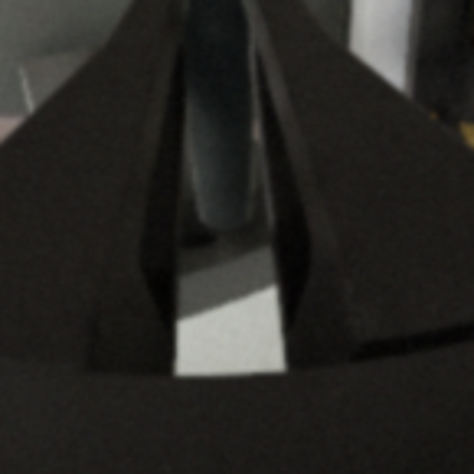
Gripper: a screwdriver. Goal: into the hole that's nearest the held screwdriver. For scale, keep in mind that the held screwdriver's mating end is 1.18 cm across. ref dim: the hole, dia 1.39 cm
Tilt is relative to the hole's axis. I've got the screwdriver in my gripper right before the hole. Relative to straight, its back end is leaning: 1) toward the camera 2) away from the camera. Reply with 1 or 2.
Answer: 2

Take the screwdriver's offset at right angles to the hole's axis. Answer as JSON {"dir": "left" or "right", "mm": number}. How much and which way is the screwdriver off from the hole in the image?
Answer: {"dir": "right", "mm": 7.0}

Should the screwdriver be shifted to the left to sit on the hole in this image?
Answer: Yes

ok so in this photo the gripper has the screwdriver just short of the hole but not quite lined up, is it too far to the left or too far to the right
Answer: too far to the right
